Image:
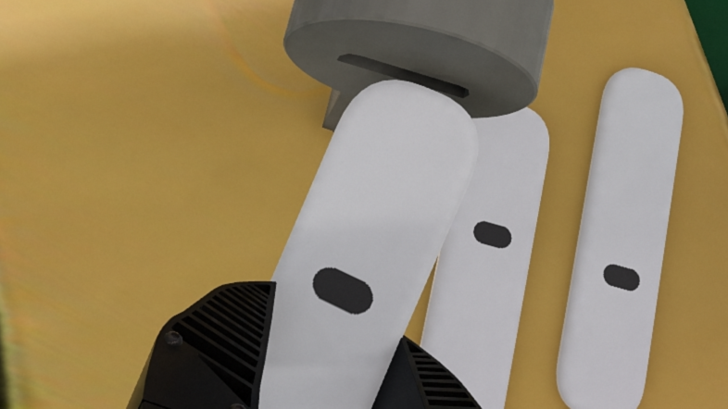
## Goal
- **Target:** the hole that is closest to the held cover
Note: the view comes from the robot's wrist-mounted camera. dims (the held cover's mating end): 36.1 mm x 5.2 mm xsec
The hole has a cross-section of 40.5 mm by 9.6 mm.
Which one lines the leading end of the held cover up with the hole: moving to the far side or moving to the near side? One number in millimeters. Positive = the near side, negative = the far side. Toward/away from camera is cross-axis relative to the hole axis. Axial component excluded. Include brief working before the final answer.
Leading end at (430,89), hole at (405,75)
Gap along the axis ≈ 7.8 mm
Pushed straight in, it lands at (436,62)
Its miss has a component of 18.8 px to the near side
Scale that way ≈ 1.22 px/mm
Offset = 18.8 / 1.22 = 15.4 mm
Answer: -15.4
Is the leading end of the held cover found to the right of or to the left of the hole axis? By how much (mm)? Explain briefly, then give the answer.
Leading end at (430,89), hole at (405,75)
Gap along the axis ≈ 7.8 mm
Pushed straight in, it lands at (436,62)
Its miss has a component of 27.0 px right
Scale that way ≈ 3.58 px/mm
Offset = 27.0 / 3.58 = 7.5 mm
Answer: right, 7.5 mm
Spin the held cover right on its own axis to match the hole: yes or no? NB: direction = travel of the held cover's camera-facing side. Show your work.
Across its leading end, its midline runs from (395,74) to (465,103)
Matched to the hole, that would run from (396,74) to (463,103)
So it's rolled about 15° left
Answer: yes
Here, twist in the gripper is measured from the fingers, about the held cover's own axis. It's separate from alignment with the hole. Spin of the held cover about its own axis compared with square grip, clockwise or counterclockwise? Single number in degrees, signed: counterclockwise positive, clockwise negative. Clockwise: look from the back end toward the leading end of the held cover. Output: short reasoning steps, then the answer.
Across its leading end, its midline runs from (395,74) to (465,103)
Square in the fingers, that would run from (396,74) to (463,103)
So it's rolled about 18° counterclockwise
Answer: 18
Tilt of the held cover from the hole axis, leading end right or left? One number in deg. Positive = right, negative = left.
10
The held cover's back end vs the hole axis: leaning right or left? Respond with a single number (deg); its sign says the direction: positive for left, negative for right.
10
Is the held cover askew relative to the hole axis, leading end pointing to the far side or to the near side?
near side
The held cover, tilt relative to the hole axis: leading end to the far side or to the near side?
near side
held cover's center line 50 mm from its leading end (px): (356,258)
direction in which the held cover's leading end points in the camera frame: [0.39, -0.92, -0.03]
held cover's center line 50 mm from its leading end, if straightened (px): (388,271)
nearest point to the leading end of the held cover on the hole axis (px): (399,99)
